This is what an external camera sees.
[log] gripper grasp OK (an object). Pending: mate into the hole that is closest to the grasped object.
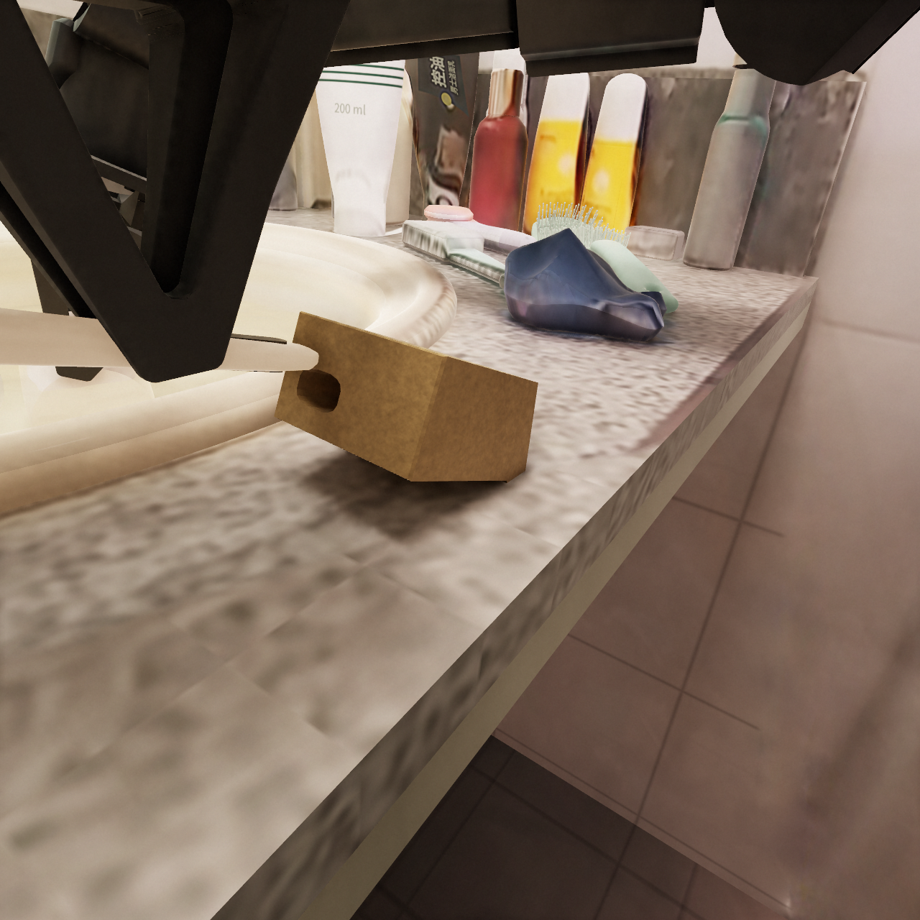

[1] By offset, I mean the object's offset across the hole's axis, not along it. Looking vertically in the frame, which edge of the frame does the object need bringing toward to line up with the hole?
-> The bottom edge
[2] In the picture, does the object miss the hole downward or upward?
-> It misses upward in the picture.
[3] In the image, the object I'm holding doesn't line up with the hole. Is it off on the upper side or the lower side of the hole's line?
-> upper
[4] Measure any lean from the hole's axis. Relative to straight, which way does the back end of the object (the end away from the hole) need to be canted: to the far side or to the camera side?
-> Camera side
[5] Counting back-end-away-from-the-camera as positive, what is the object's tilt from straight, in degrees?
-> 5 degrees
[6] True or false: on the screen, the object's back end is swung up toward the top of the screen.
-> False
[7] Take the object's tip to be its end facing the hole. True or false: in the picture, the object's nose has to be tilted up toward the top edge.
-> False
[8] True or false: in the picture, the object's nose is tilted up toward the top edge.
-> True
